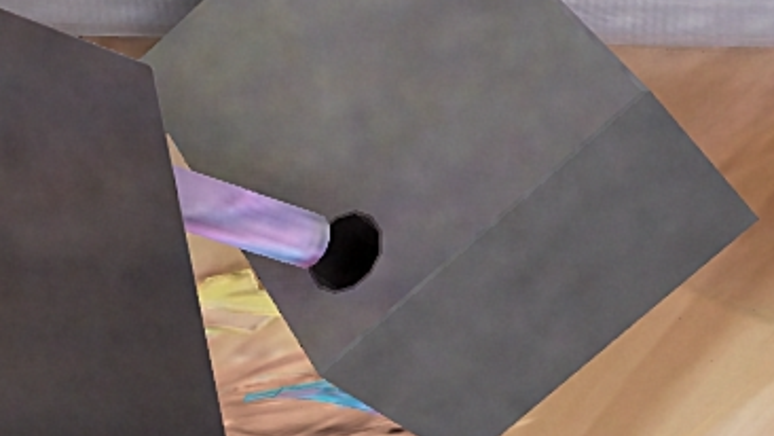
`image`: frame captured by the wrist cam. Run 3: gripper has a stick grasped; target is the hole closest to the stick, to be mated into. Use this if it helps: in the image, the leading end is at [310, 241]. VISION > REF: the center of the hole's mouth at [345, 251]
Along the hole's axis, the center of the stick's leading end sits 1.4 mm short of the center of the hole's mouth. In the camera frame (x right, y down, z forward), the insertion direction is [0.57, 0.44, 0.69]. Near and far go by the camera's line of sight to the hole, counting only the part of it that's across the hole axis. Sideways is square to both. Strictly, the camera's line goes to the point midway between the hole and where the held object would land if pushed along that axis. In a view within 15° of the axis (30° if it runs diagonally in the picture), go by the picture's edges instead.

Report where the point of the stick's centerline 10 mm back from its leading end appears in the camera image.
[244, 218]
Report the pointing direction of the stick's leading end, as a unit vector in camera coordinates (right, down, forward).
[0.73, 0.29, 0.62]
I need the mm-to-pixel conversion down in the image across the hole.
9.6
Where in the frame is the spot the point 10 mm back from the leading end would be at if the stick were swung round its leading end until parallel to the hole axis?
[260, 204]
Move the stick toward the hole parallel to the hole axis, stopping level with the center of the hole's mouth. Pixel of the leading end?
[317, 246]
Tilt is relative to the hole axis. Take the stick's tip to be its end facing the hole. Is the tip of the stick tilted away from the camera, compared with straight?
No
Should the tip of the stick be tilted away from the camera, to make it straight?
Yes
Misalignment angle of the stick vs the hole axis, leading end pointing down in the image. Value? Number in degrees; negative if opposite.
-12
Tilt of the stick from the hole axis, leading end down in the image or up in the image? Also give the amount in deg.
12° up
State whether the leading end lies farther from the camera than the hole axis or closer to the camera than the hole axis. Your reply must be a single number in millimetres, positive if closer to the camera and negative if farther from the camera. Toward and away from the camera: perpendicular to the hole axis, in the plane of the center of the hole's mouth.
-3.4
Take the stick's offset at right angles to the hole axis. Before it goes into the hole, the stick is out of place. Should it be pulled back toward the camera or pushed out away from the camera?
Pulled back
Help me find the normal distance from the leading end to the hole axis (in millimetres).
3.6
